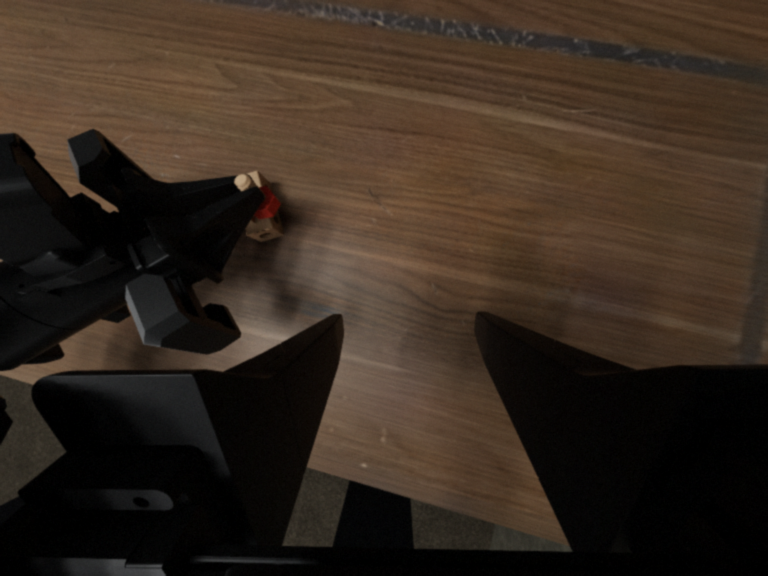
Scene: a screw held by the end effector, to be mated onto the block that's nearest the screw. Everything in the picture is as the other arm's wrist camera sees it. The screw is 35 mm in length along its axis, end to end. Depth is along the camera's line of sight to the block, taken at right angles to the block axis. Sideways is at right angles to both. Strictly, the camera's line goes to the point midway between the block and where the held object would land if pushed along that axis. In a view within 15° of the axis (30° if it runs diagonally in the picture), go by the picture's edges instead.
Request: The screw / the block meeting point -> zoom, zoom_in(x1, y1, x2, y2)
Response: zoom_in(200, 90, 370, 260)
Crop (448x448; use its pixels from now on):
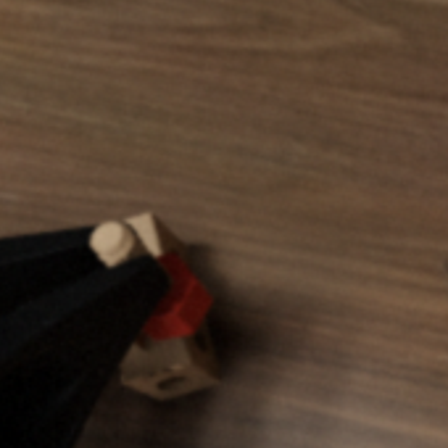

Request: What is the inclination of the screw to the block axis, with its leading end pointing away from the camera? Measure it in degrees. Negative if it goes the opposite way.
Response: -11

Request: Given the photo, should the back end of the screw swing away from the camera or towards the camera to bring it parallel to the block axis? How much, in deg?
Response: 11 deg towards

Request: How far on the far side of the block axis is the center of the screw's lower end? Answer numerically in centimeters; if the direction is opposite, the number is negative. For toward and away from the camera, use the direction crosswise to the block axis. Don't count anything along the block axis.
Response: -2.47

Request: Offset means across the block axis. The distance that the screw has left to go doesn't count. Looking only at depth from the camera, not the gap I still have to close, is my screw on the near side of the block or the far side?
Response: It's on the near side.

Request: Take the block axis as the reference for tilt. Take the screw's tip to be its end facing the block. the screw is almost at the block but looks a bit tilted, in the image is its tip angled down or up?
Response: its tip is angled down.

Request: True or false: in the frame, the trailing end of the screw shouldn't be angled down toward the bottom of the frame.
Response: False

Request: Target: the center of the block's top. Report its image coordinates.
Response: (136, 297)

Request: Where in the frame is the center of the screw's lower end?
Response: (175, 308)

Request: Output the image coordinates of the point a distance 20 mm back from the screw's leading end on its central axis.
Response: (140, 270)

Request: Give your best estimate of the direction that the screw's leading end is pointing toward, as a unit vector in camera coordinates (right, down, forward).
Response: [0.11, 0.29, 0.95]

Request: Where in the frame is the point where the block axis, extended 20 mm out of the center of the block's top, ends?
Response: (102, 274)

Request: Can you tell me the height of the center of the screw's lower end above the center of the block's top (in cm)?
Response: 1.53

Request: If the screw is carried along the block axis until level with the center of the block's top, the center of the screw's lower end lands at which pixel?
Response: (197, 323)
